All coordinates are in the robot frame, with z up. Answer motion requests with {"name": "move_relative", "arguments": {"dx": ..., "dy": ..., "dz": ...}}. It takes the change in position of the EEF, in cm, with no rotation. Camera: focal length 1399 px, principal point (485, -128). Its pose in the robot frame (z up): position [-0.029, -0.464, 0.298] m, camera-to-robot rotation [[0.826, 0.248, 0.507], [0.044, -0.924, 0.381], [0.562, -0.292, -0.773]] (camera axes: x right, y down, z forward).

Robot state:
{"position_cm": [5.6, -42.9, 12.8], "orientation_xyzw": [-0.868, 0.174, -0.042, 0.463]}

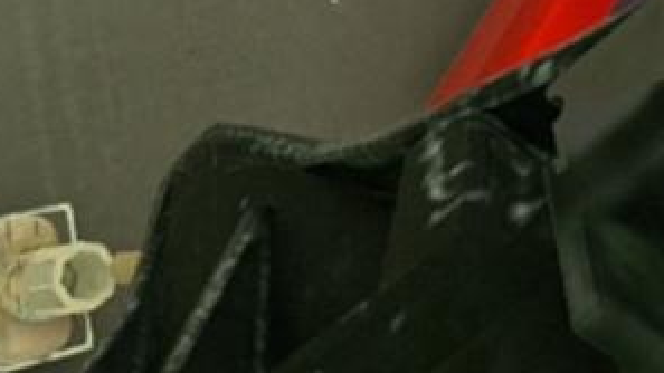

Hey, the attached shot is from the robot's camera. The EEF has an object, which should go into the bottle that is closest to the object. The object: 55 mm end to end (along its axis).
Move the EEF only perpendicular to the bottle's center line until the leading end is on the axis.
{"name": "move_relative", "arguments": {"dx": 0.2, "dy": 0.1, "dz": 0.0}}
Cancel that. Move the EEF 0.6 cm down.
{"name": "move_relative", "arguments": {"dx": 0.0, "dy": 0.0, "dz": -0.6}}
